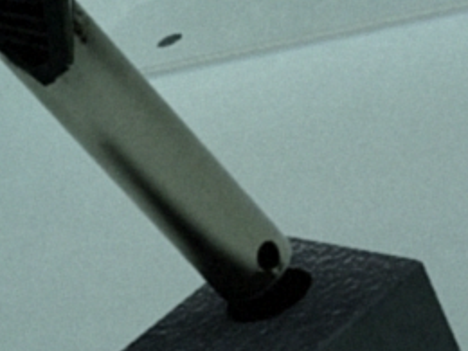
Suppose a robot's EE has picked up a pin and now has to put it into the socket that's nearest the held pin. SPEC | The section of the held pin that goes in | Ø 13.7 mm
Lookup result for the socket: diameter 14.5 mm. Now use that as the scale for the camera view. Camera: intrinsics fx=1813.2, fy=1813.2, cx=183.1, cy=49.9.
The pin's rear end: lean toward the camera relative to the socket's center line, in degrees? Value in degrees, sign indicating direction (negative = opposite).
7
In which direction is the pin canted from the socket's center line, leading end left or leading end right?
right
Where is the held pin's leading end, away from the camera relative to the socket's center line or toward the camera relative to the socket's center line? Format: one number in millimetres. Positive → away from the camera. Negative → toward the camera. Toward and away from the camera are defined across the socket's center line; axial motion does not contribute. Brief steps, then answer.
Leading end at [257, 271], socket at [268, 295]
Gap along the axis ≈ 4.6 mm
Pushed straight in, it lands at [268, 295]
Its miss has a component of 0.1 px toward the camera
Scale that way ≈ 2.9 px/mm
Offset = 0.1 / 2.9 = 0.0 mm
Answer: 0.0
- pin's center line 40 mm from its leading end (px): [99, 96]
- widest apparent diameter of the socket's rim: 93 px
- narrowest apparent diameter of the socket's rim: 42 px
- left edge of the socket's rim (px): [226, 315]
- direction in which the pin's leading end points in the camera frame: [0.59, 0.69, 0.42]
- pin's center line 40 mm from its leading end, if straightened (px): [153, 49]
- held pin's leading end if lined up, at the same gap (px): [257, 271]
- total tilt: 16°
